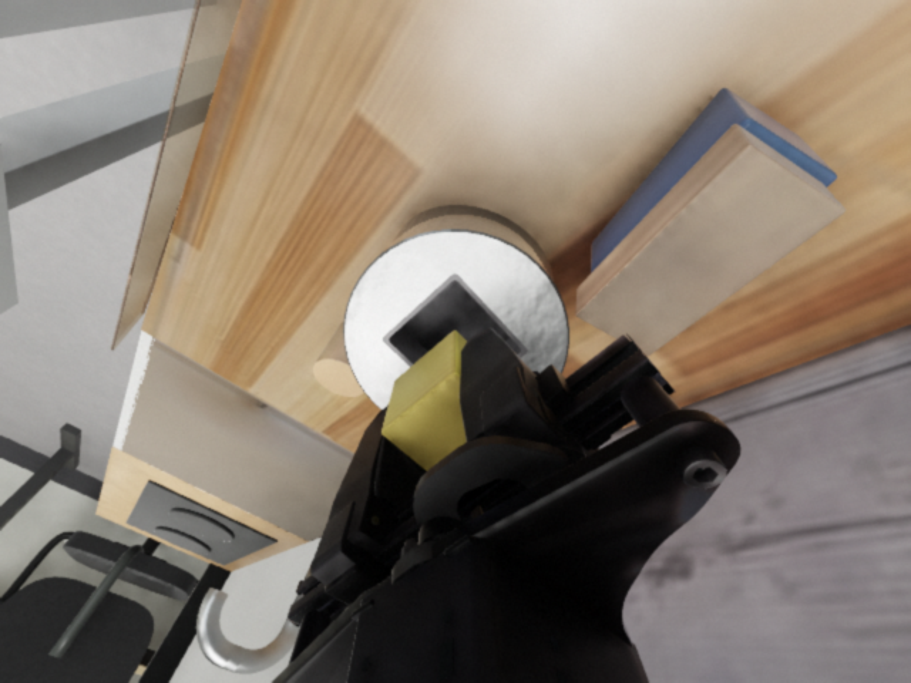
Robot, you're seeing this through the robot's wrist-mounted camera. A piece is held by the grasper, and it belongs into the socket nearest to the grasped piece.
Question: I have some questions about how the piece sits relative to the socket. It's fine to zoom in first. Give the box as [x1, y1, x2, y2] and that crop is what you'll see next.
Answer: [250, 200, 560, 510]
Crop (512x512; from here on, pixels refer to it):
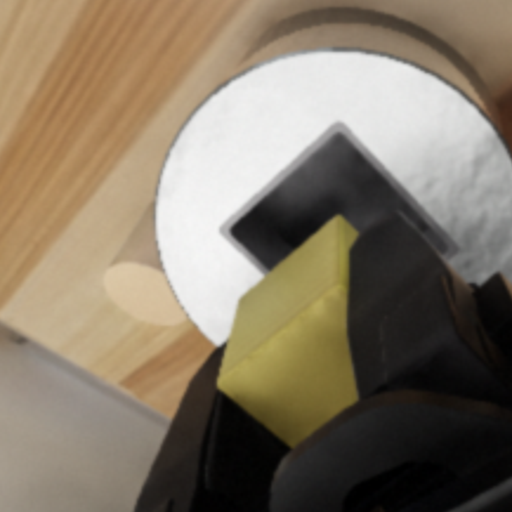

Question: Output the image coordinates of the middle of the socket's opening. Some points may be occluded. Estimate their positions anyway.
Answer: (338, 239)

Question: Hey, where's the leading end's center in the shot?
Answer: (338, 304)

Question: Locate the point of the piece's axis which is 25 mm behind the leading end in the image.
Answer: (338, 380)

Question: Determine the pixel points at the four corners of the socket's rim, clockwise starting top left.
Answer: (226, 230), (339, 129), (451, 248), (337, 336)

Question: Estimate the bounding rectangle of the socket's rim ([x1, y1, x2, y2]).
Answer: [226, 129, 451, 336]

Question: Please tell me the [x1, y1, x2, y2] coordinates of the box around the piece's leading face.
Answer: [236, 210, 438, 387]

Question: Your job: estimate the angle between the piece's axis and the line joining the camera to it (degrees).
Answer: 30°

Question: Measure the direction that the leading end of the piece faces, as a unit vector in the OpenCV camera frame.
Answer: [0.00, -0.41, 0.91]

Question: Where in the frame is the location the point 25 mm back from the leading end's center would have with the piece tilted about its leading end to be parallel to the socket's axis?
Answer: (329, 377)

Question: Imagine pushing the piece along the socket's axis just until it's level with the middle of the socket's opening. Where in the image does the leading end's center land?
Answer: (338, 298)

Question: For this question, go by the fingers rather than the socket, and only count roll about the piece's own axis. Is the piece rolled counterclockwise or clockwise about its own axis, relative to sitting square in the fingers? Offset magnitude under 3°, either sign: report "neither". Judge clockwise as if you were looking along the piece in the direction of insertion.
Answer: neither

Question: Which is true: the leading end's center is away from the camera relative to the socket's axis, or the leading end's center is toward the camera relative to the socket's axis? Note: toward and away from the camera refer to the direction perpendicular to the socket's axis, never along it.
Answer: Away

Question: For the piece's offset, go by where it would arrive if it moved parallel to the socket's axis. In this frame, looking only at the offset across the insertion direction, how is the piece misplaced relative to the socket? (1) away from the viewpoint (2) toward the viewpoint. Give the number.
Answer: 1

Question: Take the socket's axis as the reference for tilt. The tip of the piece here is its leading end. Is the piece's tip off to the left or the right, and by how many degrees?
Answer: The left, 3°

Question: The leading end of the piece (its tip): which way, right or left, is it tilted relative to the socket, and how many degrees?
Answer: Left, 3°

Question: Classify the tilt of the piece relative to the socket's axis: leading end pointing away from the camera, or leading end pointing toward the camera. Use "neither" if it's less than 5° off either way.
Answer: neither

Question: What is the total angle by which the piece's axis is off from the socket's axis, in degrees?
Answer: 4°
